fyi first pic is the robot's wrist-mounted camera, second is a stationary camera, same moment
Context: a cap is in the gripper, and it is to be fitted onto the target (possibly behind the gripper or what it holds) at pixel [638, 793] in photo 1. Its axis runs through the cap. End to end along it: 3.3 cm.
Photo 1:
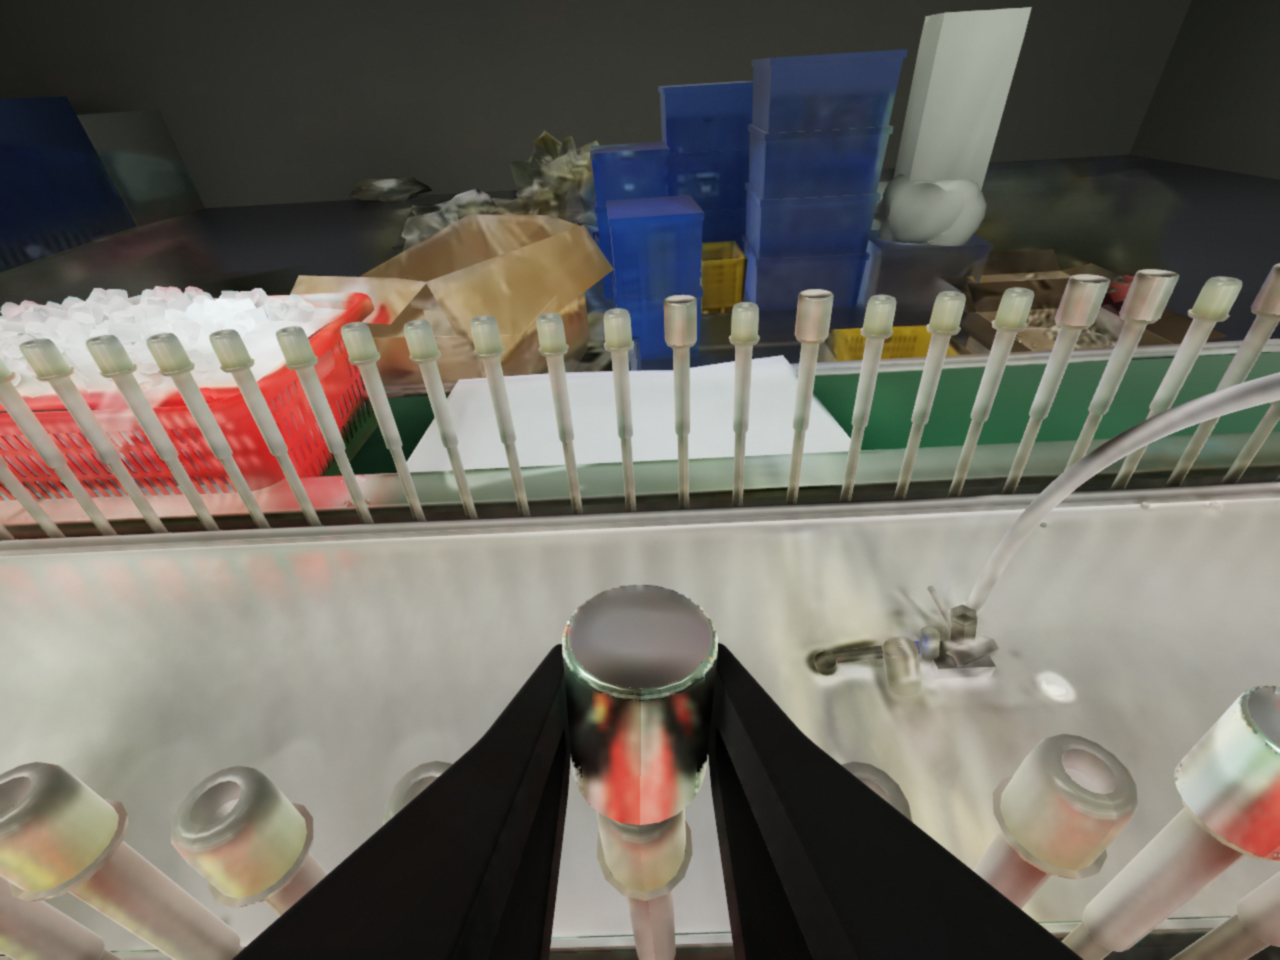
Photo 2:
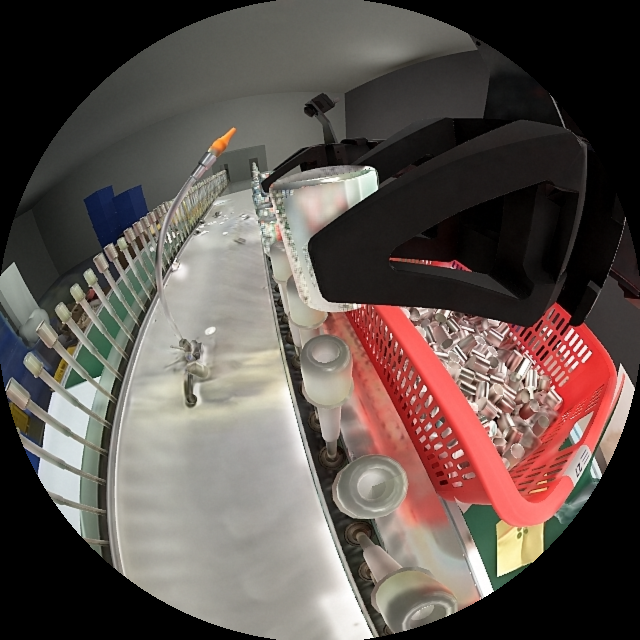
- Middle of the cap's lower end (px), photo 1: [639, 756]
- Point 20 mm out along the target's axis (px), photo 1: [633, 747]
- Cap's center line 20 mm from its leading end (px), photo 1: [639, 683]
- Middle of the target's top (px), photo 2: [325, 350]
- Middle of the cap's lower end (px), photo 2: [340, 283]
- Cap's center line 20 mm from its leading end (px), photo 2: [330, 219]
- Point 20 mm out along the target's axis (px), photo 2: [324, 309]
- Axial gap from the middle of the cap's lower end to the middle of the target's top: 27 mm
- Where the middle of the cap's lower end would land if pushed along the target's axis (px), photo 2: [339, 343]
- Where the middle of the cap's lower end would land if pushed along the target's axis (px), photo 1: [645, 820]
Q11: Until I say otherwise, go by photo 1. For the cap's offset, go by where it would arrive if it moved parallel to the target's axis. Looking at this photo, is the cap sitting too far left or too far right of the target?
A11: It's sitting too far right.
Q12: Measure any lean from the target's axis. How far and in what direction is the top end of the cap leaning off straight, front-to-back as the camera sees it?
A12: 7° away from the camera
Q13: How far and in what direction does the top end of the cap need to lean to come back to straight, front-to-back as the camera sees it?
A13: 7° toward the camera
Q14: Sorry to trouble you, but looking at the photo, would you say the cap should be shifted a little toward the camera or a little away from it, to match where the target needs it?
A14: away
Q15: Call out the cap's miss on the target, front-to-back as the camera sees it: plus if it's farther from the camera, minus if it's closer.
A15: -6 mm
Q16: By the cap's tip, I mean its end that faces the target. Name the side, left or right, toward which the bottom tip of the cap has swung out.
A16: left
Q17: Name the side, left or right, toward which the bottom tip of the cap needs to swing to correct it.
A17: right
